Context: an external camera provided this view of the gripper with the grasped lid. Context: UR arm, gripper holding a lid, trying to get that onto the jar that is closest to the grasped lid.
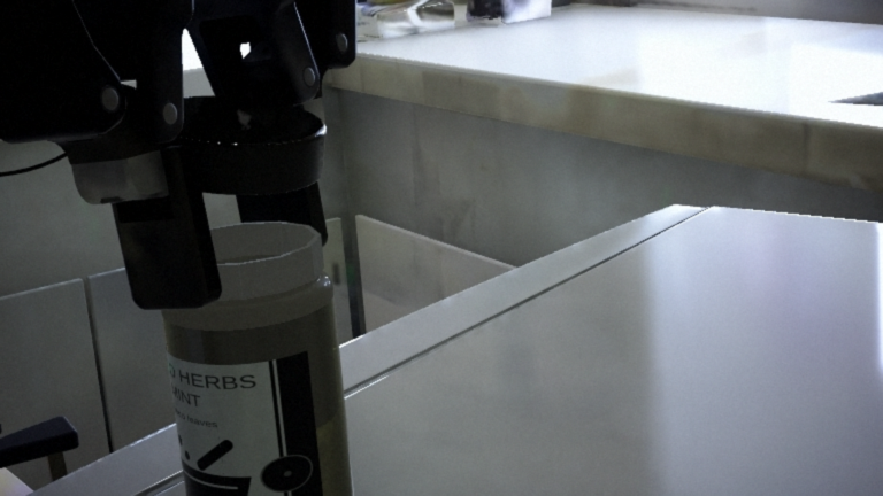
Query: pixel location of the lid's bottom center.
(230, 166)
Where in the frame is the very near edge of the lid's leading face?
(232, 195)
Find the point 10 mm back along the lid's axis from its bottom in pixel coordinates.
(232, 125)
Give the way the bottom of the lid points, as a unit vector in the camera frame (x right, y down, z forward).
[-0.10, 0.94, 0.34]
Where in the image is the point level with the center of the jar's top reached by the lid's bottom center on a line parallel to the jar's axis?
(239, 242)
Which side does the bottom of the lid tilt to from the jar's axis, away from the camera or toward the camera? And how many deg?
Away, 5.6°
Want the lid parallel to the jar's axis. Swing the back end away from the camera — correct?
Yes
